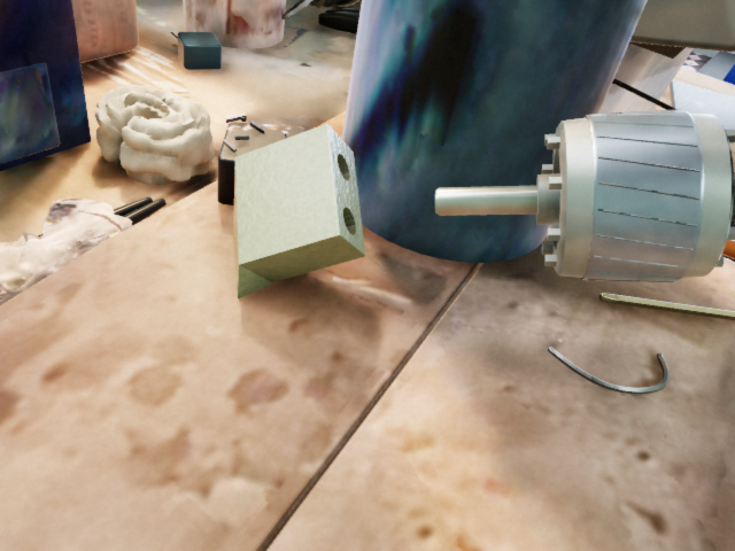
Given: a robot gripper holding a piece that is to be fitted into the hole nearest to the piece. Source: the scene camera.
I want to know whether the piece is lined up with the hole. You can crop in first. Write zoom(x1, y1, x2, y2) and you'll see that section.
zoom(280, 70, 540, 330)
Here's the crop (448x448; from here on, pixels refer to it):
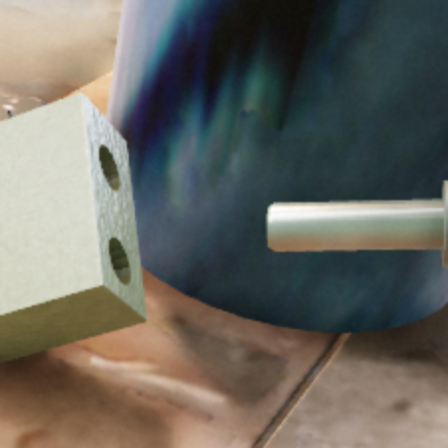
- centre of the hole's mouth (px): (119, 261)
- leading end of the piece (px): (269, 227)
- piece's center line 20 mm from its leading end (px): (392, 225)
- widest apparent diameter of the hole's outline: 51 px
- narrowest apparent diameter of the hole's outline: 17 px
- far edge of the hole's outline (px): (128, 258)
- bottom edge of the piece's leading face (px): (269, 251)
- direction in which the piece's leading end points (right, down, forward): [-0.98, -0.01, 0.22]
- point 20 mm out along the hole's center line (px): (224, 229)
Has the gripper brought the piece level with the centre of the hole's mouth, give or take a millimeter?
no
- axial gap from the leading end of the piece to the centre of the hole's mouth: 28 mm
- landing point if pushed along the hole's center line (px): (115, 273)
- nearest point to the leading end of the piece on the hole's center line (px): (270, 215)
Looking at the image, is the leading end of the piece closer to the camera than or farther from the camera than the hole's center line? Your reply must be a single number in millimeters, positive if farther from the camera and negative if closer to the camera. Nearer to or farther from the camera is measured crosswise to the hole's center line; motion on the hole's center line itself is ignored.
-4
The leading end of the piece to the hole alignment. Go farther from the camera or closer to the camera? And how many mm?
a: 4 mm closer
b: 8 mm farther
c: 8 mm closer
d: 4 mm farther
d
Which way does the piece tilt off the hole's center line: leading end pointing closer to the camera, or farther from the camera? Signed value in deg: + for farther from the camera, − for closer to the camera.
-5
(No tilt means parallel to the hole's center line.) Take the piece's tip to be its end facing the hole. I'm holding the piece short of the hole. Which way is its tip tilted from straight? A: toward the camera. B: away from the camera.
A
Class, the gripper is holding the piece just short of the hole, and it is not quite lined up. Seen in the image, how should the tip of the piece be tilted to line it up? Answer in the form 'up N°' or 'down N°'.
down 16°
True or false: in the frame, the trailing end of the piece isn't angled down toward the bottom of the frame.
False
